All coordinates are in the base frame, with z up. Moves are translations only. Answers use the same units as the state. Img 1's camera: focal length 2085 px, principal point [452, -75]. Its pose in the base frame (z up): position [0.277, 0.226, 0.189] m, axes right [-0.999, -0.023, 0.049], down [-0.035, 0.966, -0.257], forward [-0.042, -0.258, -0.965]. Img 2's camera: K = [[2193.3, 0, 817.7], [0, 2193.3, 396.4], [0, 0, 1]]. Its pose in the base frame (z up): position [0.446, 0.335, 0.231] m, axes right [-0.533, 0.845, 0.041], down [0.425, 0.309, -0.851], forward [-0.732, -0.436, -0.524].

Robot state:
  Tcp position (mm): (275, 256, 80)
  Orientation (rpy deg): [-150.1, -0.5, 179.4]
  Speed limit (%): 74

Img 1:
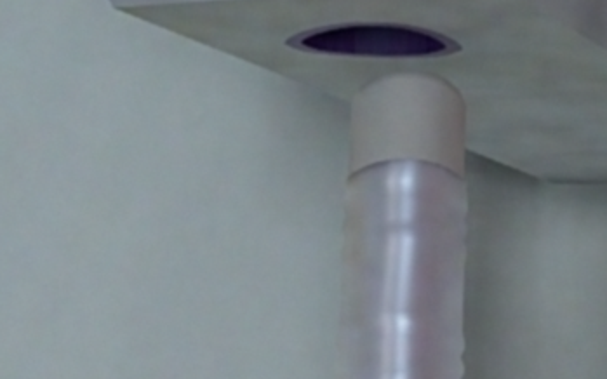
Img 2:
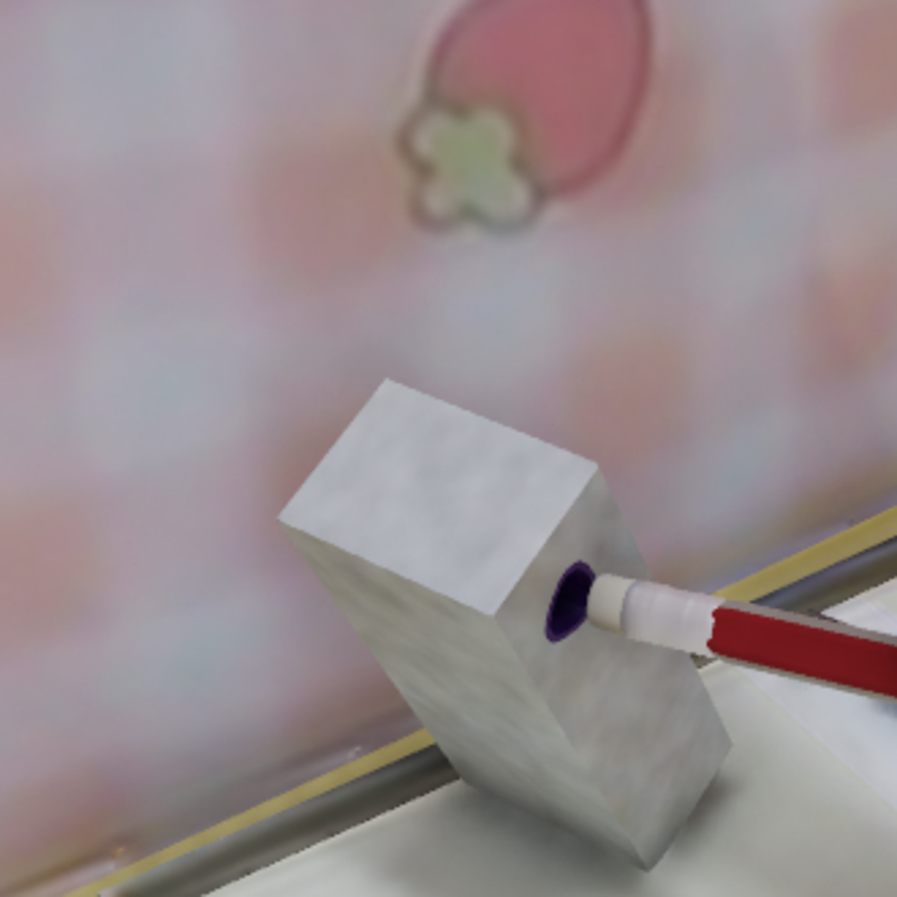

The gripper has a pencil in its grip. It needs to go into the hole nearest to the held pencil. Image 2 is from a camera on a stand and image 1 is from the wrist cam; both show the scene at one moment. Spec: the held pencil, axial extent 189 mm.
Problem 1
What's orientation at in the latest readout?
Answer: [-150.1, -0.5, 179.4]
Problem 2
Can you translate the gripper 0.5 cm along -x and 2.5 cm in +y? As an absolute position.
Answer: (270, 281, 80)
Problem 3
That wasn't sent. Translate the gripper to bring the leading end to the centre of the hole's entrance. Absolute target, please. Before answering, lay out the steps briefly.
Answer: Now at (275, 256, 80)
Move by (2, -3, 0)
x: 275 + 2 = 277
y: 256 - 3 = 253
z: 80 + 0 = 80
Answer: (277, 253, 80)
